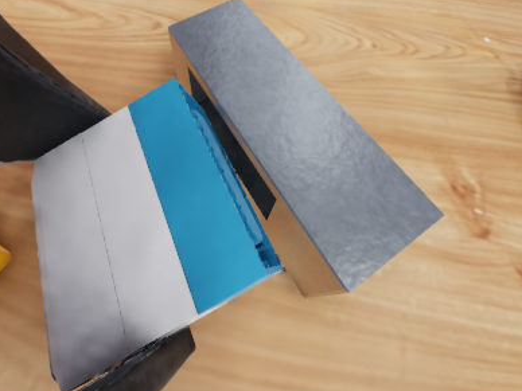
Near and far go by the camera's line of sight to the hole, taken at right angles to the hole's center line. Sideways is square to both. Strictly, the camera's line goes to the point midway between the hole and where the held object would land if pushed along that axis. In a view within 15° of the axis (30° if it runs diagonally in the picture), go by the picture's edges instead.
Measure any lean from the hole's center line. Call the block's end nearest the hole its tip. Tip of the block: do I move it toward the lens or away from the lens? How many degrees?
Away from the lens, 18°
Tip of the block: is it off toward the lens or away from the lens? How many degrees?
Toward the lens, 18°
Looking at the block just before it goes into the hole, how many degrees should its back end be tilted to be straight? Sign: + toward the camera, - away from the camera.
+18°
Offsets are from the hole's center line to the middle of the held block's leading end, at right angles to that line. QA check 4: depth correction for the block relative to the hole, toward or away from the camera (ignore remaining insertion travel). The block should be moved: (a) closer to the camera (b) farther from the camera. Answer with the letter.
b
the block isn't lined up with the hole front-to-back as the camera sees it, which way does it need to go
back, away from the camera
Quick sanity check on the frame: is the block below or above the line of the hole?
Below
